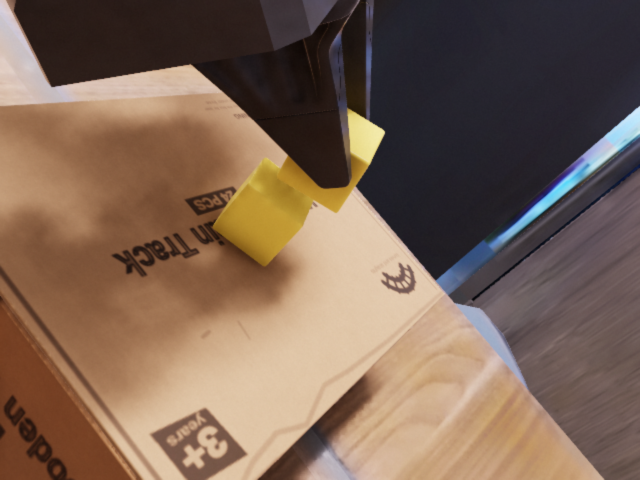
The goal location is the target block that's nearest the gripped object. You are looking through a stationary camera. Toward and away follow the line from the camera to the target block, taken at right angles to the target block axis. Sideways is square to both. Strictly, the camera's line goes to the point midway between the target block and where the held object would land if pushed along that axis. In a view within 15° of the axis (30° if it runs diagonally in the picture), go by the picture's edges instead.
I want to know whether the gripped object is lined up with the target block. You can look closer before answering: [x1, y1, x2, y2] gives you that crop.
[210, 100, 400, 290]
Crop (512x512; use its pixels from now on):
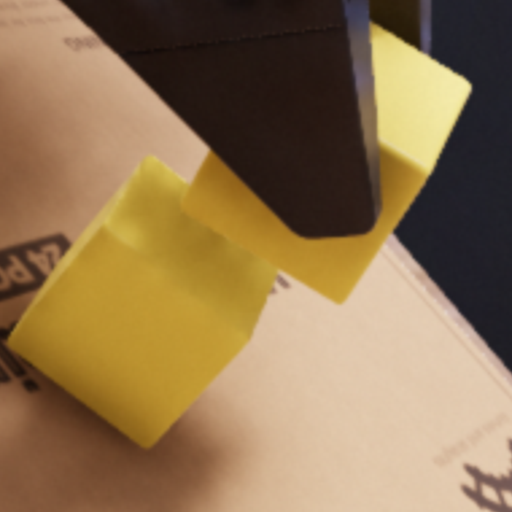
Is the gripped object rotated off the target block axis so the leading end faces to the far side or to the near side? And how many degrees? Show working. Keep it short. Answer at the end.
If it were straight, the gripped object would be seen about 64° from end-on
It's seen about 55° from end-on
Its top leans 64 - 55 = 9° to the near side, so its leading end points to the far side
Answer: Far side, 9 deg
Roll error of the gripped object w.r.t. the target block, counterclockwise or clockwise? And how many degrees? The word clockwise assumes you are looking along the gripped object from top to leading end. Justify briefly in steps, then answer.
Across its leading end, its midline runs from (207, 164) to (365, 260)
Matched to the target block, that would run from (206, 166) to (366, 258)
So it's rolled about 2° clockwise
Answer: Clockwise, 2 deg
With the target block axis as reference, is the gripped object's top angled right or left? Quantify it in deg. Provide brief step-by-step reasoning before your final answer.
Leading end at (286, 212)
10 mm back along its center line: (318, 160)
If it were straight, that would be at (331, 163)
The difference has a component of 11.7 px left
At about 7.46 px/mm, that's 11.7 / 7.46 = 1.6 mm
Its top leans asin(1.6 / 10) = 9° that way, so its leading end points right
Answer: Left, 9 deg
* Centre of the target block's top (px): (199, 242)
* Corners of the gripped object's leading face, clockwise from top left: (236, 122), (388, 214), (340, 310), (175, 210)
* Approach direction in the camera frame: [-0.60, 0.62, 0.50]
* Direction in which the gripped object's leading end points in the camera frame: [-0.43, 0.64, 0.63]
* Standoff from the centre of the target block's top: 11.7 mm
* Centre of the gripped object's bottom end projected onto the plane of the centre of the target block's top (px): (236, 268)
